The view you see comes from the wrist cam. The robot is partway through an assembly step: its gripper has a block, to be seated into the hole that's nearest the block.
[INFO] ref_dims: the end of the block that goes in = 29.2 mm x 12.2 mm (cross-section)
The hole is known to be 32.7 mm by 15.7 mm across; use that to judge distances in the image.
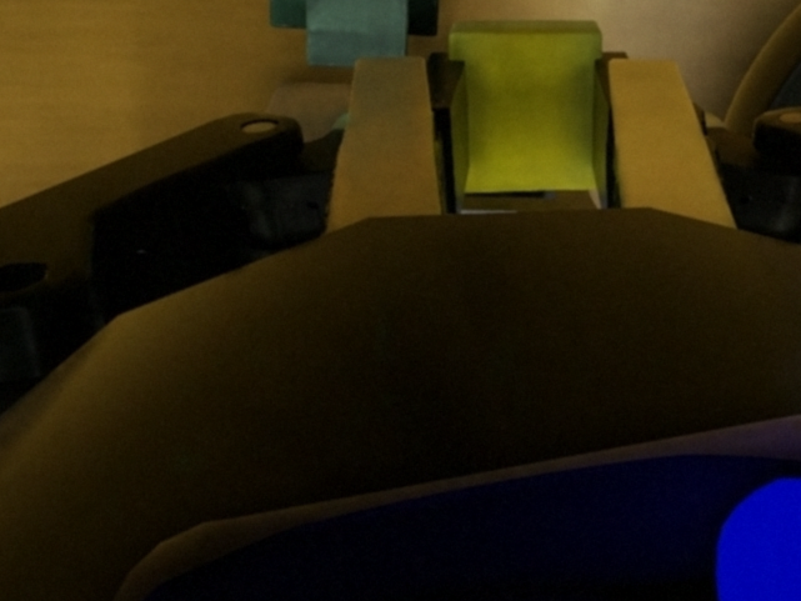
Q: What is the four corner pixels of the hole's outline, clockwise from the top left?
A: (402, 168), (546, 172), (558, 198), (402, 195)
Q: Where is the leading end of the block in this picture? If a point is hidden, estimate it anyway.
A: (527, 183)
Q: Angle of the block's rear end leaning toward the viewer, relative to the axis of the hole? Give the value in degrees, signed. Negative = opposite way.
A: 0
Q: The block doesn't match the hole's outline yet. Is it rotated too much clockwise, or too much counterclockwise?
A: It's rotated too much clockwise.
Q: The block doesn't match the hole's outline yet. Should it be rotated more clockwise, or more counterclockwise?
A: It should be rotated more counterclockwise.
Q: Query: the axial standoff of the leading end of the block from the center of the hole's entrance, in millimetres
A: 4.7 mm
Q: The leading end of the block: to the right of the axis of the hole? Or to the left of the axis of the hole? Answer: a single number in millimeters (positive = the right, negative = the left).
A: +10.2
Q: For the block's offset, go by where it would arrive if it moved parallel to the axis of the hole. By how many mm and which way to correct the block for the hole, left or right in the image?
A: 10.2 mm left
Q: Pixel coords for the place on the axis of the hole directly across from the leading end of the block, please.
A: (480, 162)
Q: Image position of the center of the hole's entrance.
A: (478, 183)
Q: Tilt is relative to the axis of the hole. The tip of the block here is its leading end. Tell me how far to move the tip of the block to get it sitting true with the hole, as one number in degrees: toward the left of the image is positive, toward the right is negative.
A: 5°
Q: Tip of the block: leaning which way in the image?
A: Right
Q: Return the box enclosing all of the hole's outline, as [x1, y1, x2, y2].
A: [402, 168, 558, 198]
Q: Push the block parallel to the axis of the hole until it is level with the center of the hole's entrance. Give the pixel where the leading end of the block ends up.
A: (525, 204)
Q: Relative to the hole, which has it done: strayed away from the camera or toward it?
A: toward
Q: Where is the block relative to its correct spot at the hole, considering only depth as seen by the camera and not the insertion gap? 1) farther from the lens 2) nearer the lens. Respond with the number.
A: 2
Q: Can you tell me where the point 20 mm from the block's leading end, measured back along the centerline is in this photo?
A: (525, 89)
